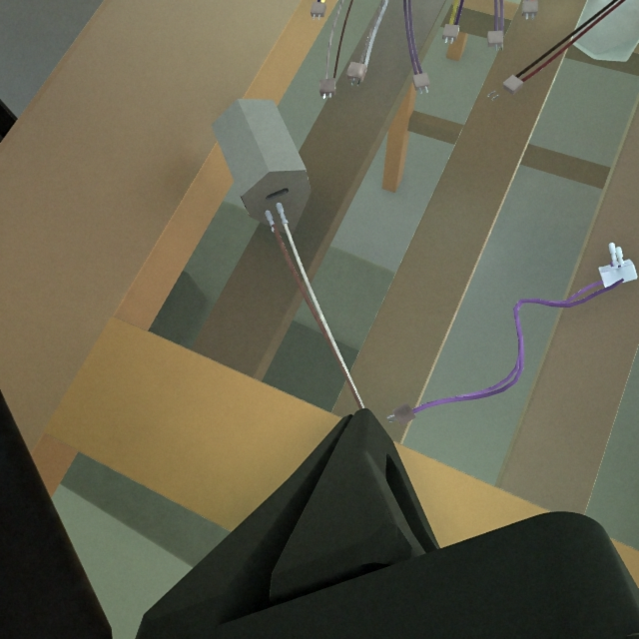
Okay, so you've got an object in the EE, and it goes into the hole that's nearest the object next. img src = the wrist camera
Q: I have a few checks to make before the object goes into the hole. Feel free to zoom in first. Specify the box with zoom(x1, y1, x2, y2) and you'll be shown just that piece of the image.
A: zoom(220, 150, 370, 300)
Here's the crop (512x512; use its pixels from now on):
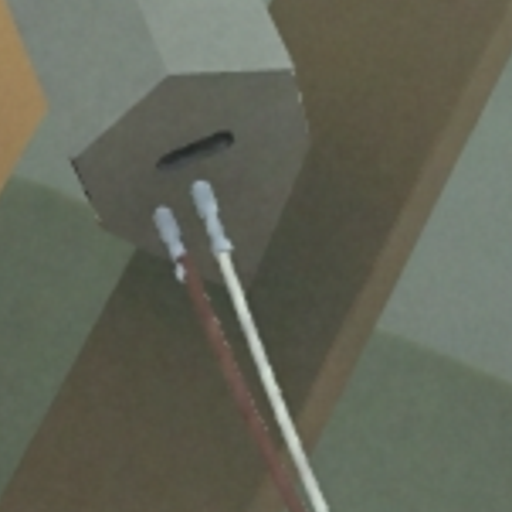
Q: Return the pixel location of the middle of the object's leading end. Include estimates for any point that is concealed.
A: (178, 195)
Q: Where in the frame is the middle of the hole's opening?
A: (195, 152)
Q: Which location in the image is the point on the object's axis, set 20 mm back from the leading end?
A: (258, 384)
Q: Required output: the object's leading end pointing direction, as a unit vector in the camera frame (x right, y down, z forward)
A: [-0.37, -0.88, 0.29]
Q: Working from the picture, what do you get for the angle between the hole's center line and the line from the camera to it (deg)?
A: 56
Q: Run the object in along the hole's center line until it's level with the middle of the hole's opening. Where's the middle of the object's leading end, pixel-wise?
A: (165, 164)
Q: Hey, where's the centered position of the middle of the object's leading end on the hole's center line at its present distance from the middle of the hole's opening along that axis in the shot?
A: (208, 182)
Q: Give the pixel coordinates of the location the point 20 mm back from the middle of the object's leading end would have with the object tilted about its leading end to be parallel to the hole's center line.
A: (256, 376)
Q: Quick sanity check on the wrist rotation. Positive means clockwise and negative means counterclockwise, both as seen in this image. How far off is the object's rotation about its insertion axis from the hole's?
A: -31°
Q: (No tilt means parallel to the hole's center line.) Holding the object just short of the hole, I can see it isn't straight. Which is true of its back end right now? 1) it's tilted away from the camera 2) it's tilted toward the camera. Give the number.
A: 1
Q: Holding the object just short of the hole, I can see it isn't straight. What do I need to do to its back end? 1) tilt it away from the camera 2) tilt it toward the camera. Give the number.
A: 2
